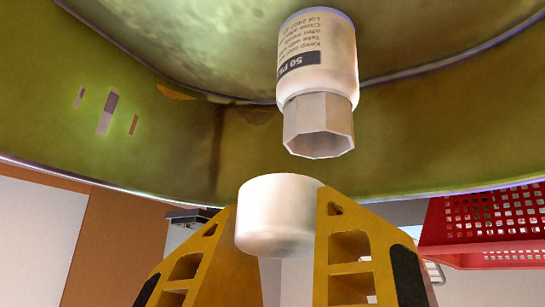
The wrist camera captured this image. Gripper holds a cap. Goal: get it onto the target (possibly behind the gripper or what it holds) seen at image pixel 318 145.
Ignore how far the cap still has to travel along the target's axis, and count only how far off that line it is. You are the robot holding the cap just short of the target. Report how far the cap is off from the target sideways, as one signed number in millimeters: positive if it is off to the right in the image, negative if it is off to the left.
-14 mm
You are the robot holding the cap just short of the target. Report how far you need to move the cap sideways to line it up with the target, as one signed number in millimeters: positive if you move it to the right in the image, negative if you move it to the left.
+14 mm
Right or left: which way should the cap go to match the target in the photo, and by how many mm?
Right, 14 mm
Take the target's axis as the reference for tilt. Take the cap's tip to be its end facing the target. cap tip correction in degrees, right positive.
2
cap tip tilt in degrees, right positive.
-2
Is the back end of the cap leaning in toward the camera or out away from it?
toward
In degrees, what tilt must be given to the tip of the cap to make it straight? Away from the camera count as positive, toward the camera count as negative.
-10°
